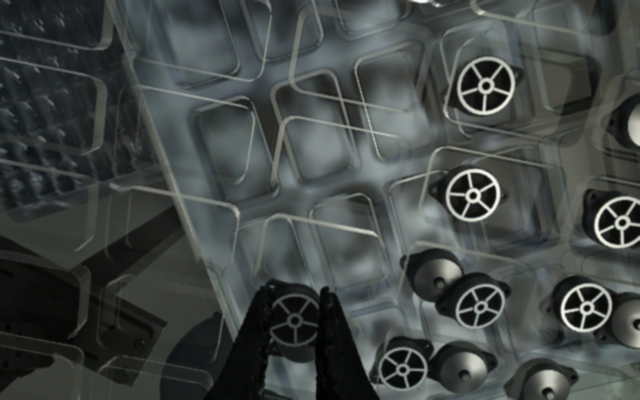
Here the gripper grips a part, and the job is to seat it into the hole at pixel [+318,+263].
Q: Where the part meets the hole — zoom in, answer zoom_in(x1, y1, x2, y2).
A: zoom_in(160, 120, 440, 400)
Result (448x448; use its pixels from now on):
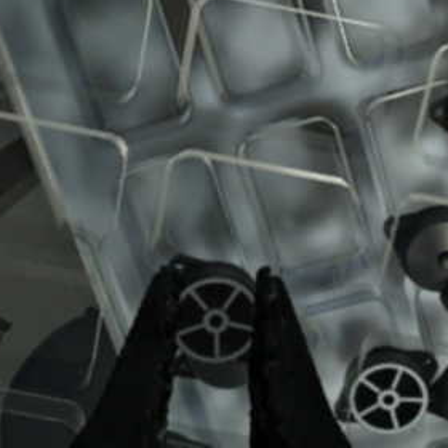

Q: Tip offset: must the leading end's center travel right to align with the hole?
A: yes

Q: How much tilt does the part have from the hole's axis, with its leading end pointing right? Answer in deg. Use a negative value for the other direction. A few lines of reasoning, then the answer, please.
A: Leading end at [215, 306]
10 mm back along its center line: [216, 329]
If it were straight, that would be at [210, 330]
The difference has a component of 5.5 px right
At about 5.36 px/mm, that's 5.5 / 5.36 = 1.0 mm
Its back end leans asin(1.0 / 10) = 6° that way, so its leading end points left
Answer: -6

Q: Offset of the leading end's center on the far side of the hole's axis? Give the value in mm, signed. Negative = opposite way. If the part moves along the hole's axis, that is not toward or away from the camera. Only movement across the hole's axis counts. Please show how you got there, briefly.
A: Leading end at [215, 306], hole at [253, 230]
Gap along the axis ≈ 8.7 mm
Pushed straight in, it lands at [218, 287]
Its miss has a component of 62.0 px away from the camera
Scale that way ≈ 4.46 px/mm
Offset = 62.0 / 4.46 = 13.9 mm
Answer: 13.9

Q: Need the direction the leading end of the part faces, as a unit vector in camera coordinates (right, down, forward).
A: [-0.08, -0.18, 0.98]
